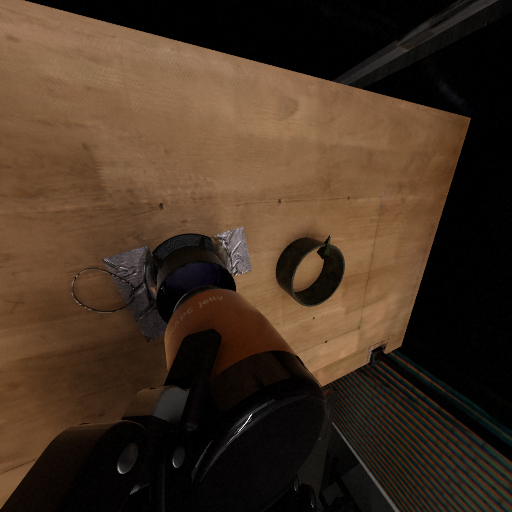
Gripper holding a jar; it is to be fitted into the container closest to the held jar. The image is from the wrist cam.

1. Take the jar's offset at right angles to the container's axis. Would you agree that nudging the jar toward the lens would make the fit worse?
No
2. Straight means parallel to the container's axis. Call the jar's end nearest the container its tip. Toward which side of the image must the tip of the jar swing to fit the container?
Right
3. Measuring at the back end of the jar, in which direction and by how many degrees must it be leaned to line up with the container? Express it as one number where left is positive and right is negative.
+2.5°
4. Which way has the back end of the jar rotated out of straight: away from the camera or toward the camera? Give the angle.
Toward the camera, 1.5°
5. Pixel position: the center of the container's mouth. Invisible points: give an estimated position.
(199, 297)
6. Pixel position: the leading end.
(204, 313)
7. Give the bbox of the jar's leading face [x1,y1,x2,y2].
[172, 285, 233, 339]
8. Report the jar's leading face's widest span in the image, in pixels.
64
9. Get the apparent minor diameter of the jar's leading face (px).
51
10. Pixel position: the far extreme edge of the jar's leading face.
(212, 336)
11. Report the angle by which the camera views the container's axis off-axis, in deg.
30.7
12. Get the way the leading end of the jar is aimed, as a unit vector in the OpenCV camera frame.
[-0.44, -0.27, 0.86]
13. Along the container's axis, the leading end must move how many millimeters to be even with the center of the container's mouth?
23.7 mm
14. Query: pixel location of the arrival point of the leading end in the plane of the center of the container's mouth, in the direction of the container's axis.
(200, 300)
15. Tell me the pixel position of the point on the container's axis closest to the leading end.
(203, 310)
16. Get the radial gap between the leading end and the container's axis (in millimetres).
3.4
